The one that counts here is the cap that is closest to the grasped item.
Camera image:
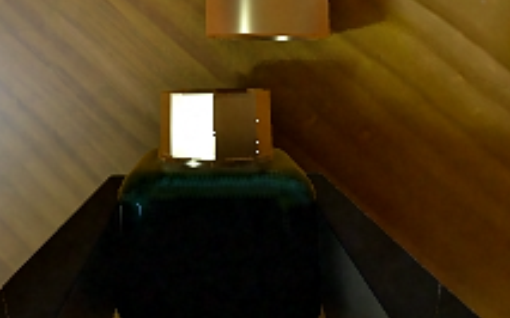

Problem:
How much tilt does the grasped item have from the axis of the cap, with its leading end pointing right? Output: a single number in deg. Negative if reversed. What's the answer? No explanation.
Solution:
-1
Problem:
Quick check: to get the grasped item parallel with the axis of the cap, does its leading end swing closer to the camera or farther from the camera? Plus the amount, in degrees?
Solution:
3° closer
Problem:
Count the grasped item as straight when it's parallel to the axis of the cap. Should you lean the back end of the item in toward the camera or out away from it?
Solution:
away
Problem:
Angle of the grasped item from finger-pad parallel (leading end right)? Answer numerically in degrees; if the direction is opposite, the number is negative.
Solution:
+1
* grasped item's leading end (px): [214, 89]
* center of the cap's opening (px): [266, 38]
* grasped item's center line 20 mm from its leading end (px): [215, 179]
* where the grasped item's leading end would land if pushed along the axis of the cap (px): [215, 37]
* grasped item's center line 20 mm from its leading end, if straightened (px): [214, 178]
